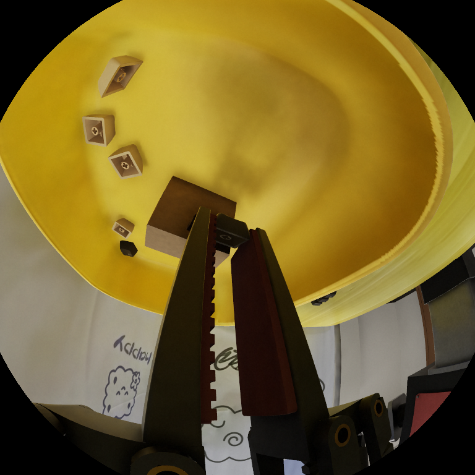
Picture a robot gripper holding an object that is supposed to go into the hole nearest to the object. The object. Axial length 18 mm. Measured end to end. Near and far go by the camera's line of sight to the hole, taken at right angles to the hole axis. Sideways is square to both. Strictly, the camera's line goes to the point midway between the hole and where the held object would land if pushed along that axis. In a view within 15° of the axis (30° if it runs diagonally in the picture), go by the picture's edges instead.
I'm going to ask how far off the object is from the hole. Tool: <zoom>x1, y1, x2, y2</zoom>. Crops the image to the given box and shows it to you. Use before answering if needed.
<zoom>160, 190, 260, 290</zoom>
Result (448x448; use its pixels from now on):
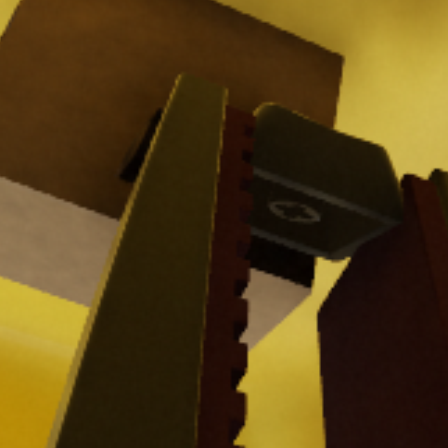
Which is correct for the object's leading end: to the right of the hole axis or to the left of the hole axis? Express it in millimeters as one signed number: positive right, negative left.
8.3
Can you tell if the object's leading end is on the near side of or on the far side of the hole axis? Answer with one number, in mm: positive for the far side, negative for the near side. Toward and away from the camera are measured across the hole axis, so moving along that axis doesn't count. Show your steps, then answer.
Leading end at (274, 198), hole at (206, 167)
Gap along the axis ≈ 3.8 mm
Pushed straight in, it lands at (261, 215)
Its miss has a component of 6.7 px to the near side
Scale that way ≈ 6.8 px/mm
Offset = 6.7 / 6.8 = 1.0 mm
Answer: -1.0
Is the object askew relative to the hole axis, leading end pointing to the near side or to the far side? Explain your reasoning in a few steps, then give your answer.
Leading end at (274, 198)
10 mm back along its center line: (305, 175)
If it were straight, that would be at (313, 151)
The difference has a component of 21.2 px to the near side
At about 7.21 px/mm, that's 21.2 / 7.21 = 2.9 mm
Its back end leans asin(2.9 / 10) = 17° that way, so its leading end points to the far side
Answer: Far side
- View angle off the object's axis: 23 deg
